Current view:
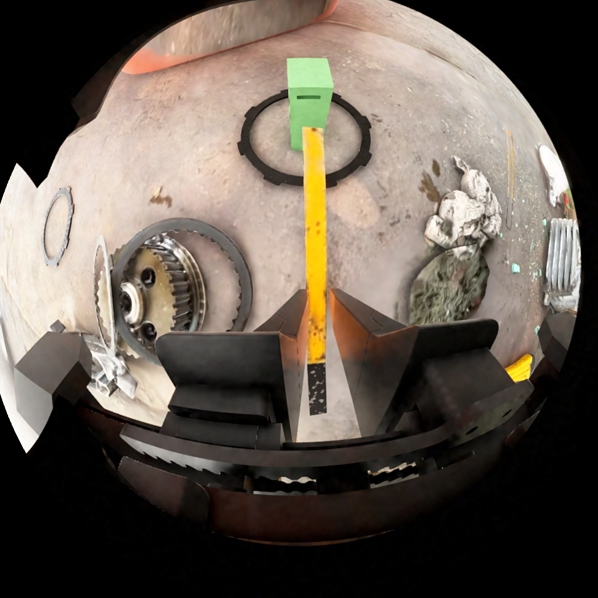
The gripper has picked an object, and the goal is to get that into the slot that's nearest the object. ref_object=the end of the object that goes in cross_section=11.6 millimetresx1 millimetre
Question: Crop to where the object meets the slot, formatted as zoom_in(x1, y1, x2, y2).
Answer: zoom_in(220, 70, 350, 200)
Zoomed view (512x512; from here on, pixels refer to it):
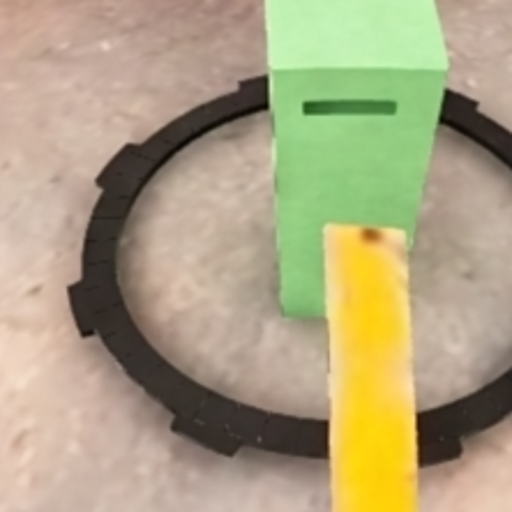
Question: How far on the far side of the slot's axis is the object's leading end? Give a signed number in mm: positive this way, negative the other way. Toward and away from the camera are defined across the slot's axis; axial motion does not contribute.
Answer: 2
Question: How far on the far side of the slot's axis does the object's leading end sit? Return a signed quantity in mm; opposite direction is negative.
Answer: 2
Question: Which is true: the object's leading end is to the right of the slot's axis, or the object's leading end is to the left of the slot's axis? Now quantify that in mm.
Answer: 0 mm
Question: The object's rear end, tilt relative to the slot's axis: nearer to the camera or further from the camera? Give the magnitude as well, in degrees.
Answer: further, 5 degrees
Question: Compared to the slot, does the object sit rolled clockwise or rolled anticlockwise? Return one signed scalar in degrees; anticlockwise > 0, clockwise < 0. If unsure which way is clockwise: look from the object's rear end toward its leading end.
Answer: -8
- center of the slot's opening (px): (349, 107)
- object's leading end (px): (364, 227)
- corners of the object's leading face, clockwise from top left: (325, 222), (405, 229), (403, 233), (324, 226)
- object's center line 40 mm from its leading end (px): (377, 479)
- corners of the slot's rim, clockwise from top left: (302, 100), (398, 100), (396, 115), (302, 115)
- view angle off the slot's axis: 45 degrees
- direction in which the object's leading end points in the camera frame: [-0.03, -0.97, -0.22]
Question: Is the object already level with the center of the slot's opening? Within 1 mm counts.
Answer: no
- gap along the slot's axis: 24 mm
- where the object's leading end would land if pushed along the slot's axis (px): (352, 117)
